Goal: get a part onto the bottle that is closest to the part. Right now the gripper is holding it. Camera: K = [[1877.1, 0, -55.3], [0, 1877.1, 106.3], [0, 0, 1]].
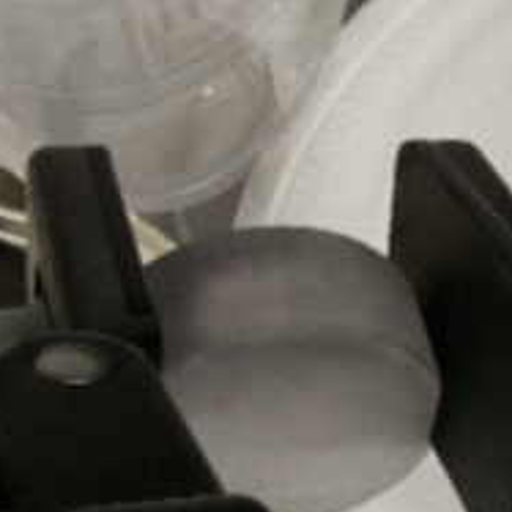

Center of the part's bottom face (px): (249, 330)
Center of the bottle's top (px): (172, 158)
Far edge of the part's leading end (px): (280, 421)
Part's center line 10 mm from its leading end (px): (270, 421)
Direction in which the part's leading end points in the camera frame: [-0.06, -0.70, 0.71]
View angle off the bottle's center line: 34°
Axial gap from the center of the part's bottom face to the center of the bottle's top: 2.79 cm
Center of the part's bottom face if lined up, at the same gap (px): (223, 323)
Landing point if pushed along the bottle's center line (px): (195, 164)
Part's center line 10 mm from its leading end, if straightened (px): (273, 401)
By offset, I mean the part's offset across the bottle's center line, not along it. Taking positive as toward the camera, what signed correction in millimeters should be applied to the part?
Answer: +1.6 mm
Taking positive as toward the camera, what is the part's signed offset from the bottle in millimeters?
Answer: -1.6 mm
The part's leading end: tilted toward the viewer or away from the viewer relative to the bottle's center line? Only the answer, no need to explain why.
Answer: Toward
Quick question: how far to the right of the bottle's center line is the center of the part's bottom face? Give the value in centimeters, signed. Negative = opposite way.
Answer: 0.20
